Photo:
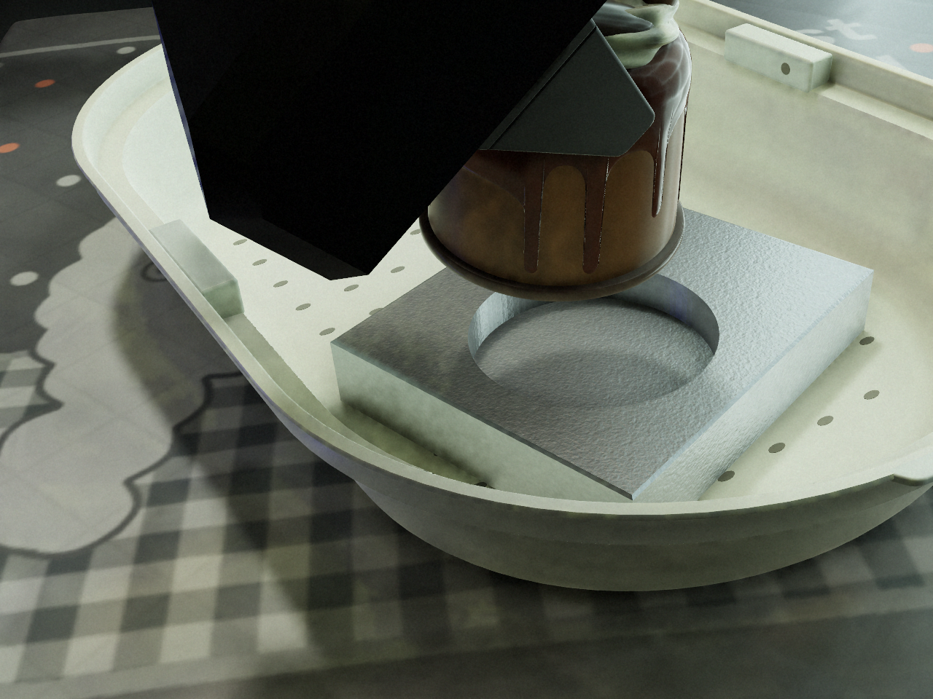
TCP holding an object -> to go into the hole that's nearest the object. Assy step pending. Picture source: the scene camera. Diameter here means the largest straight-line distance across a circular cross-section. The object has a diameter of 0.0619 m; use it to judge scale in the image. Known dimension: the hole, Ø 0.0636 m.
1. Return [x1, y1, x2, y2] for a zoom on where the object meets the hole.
[310, 20, 860, 570]
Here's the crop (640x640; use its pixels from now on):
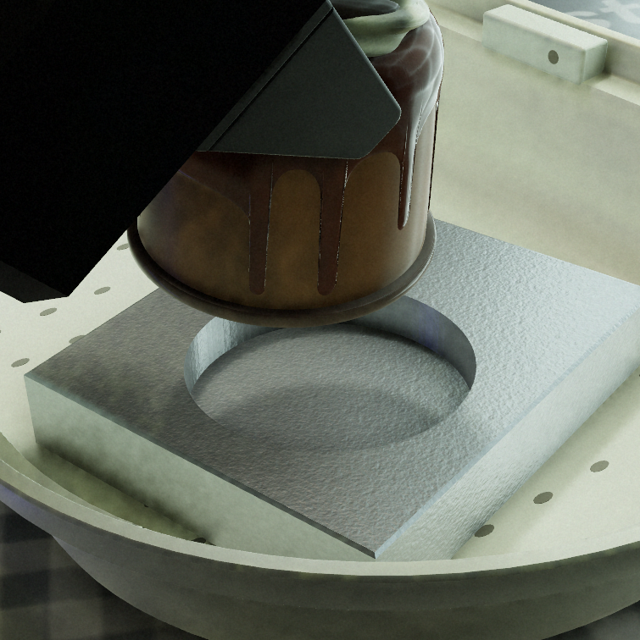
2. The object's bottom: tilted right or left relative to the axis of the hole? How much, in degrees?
Left, 5 deg
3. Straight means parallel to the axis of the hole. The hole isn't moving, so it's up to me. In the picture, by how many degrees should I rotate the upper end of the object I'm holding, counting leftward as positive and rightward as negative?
5°
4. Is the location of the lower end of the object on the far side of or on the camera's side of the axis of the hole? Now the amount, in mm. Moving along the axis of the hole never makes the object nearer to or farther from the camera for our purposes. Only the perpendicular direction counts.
Camera's side, 3 mm
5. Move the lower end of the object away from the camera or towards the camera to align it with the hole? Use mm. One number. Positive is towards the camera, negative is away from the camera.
-3
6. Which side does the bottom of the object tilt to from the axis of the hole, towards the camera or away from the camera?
Away
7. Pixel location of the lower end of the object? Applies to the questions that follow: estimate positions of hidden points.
(279,234)
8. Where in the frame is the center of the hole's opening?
(328,360)
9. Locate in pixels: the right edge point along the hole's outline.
(475,357)
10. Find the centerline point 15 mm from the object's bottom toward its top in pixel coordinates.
(284,171)
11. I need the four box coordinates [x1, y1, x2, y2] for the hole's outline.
[184, 283, 476, 451]
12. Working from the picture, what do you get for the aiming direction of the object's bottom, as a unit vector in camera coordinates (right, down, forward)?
[0.00, 0.74, 0.67]
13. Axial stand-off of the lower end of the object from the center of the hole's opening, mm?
35 mm
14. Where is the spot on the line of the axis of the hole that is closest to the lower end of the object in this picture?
(326,224)
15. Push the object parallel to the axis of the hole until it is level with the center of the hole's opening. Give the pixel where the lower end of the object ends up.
(284,371)
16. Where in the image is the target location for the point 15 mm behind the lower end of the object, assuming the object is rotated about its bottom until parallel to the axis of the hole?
(277,167)
